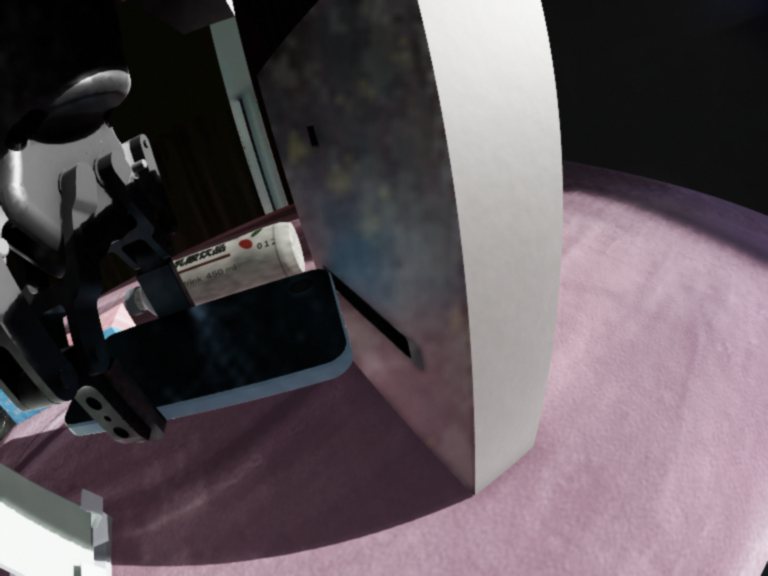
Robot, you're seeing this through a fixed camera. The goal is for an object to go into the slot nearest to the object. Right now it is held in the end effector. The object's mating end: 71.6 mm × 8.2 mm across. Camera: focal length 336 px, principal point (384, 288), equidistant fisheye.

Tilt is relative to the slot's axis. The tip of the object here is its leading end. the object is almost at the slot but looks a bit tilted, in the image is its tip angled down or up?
its tip is angled down.
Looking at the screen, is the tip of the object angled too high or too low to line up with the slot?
Too low
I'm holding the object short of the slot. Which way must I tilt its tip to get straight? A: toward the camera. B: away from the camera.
B
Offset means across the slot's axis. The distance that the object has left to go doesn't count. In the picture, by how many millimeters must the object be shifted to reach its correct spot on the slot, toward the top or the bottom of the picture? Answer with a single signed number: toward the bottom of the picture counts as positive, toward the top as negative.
+3.6 mm
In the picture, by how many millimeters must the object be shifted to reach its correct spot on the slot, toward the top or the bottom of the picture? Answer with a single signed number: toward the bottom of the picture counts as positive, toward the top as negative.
+3.6 mm
